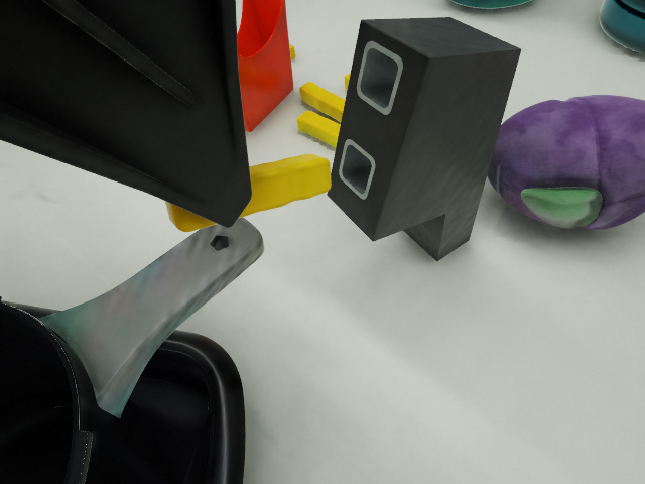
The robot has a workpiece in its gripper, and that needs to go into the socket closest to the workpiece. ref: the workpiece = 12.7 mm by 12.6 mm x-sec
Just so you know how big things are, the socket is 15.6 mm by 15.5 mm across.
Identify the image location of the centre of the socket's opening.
(355, 169)
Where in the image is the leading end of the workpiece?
(324, 171)
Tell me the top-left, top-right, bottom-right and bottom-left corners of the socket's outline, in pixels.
(348, 141), (372, 162), (363, 196), (340, 175)
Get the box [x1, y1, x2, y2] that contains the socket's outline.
[340, 141, 372, 196]
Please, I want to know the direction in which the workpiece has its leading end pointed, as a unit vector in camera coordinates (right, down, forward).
[0.82, -0.29, 0.49]
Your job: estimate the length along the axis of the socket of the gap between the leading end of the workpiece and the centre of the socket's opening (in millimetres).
20.1 mm
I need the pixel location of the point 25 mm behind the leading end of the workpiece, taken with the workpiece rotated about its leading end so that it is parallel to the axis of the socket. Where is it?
(259, 187)
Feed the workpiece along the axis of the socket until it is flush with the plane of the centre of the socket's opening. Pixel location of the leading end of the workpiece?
(368, 160)
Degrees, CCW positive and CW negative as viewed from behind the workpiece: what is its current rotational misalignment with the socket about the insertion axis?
21°
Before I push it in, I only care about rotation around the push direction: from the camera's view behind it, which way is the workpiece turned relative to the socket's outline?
Counterclockwise
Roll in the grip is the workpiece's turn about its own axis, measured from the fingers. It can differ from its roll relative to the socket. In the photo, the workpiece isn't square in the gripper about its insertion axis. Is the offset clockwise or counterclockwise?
Counterclockwise
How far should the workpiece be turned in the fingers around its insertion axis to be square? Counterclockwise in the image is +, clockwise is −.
-8°
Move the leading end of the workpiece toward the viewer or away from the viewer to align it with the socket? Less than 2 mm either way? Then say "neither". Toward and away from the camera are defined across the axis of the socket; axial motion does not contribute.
Away
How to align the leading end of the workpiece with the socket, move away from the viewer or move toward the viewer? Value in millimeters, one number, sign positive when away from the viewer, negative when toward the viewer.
8.9
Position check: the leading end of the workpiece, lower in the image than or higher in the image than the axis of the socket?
Higher
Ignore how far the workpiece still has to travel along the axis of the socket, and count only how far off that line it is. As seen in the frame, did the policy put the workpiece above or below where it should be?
Above
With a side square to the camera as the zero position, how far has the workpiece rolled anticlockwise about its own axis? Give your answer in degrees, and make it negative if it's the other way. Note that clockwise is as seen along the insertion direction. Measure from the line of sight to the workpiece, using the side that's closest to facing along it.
-19
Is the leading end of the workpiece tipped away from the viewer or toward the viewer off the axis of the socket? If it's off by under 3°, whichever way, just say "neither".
neither
